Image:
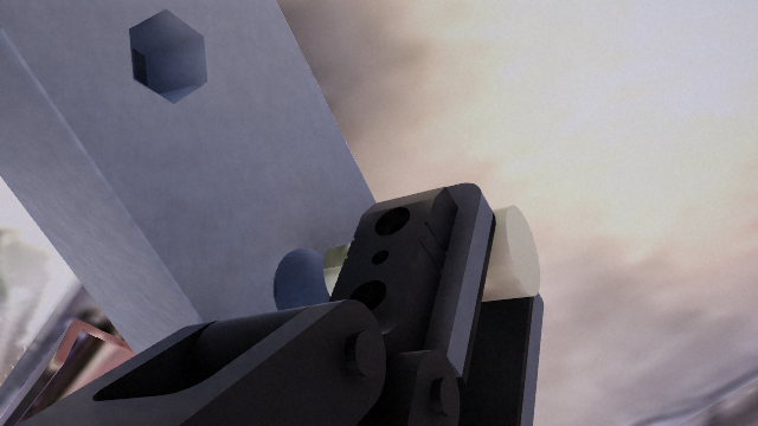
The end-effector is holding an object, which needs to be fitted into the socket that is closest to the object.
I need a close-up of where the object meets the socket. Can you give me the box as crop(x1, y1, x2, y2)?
crop(190, 36, 580, 426)
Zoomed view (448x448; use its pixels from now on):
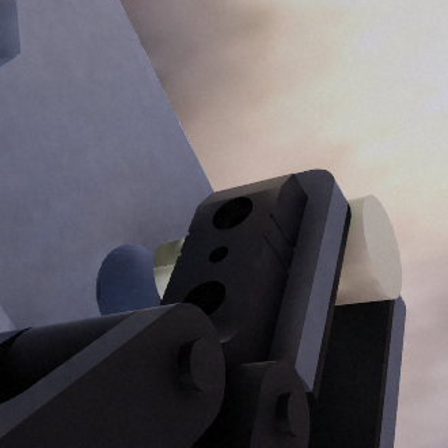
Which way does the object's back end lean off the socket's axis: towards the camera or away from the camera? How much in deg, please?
away, 13.2°
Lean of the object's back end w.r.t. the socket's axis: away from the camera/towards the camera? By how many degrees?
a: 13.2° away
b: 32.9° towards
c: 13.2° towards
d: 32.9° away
a
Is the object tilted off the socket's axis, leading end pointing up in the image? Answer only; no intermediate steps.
no
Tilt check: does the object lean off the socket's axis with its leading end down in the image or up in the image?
down
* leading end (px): (177, 281)
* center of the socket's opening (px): (136, 294)
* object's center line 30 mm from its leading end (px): (330, 256)
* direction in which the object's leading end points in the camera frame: [-0.86, 0.18, 0.48]
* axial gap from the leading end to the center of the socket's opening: 11.0 mm
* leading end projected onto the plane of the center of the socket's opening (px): (137, 277)
